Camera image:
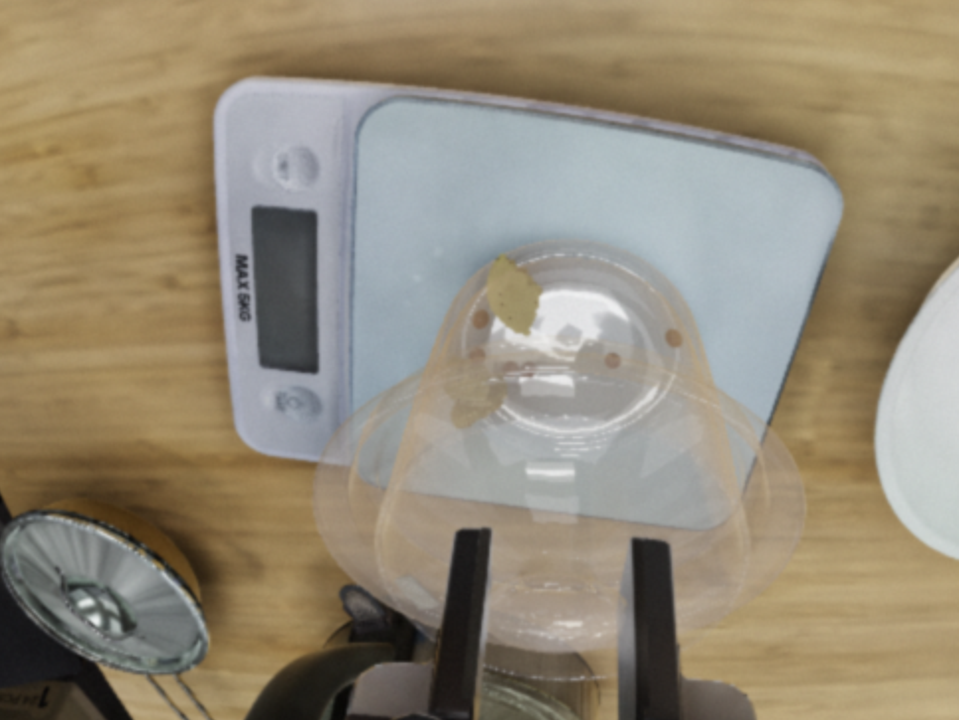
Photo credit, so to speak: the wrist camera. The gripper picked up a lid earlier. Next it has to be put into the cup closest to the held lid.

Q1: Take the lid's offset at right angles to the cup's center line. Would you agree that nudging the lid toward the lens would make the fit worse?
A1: Yes
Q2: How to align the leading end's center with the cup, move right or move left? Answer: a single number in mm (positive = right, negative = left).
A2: 1.2
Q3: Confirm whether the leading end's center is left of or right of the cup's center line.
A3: left
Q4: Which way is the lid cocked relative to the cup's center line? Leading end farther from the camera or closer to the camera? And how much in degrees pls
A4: closer, 13°
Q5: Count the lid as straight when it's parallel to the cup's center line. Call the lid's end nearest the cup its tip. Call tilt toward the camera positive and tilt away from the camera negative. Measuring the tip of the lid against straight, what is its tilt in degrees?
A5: +13°
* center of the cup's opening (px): (561, 569)
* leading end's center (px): (559, 484)
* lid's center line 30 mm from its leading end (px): (554, 619)
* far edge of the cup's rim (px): (556, 678)
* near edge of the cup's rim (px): (568, 419)
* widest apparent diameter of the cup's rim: 363 px
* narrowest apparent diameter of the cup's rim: 256 px
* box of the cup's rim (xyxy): [382, 421, 742, 677]
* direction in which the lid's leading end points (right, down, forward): [0.04, -0.79, 0.61]
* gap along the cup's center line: 9.5 mm
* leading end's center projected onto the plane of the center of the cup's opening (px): (561, 454)
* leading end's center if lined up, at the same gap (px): (560, 599)
